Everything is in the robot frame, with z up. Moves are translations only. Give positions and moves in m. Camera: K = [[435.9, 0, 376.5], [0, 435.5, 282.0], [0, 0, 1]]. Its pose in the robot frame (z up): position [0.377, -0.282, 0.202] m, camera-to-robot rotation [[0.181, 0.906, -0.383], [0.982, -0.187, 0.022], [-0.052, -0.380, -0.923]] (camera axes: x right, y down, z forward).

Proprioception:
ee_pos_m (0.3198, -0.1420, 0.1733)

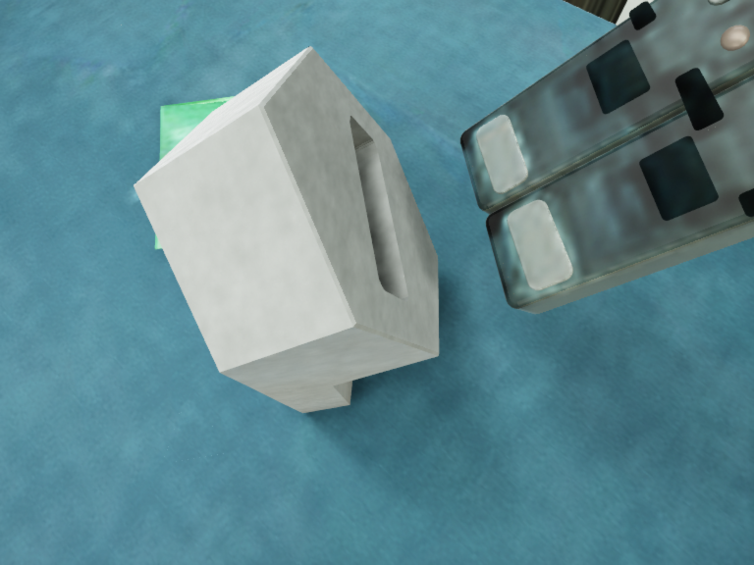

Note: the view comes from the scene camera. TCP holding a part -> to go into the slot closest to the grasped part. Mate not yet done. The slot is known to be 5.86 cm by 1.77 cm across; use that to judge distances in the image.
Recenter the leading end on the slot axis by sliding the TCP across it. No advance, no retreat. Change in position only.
(-0.0103, -0.0076, 0.0158)
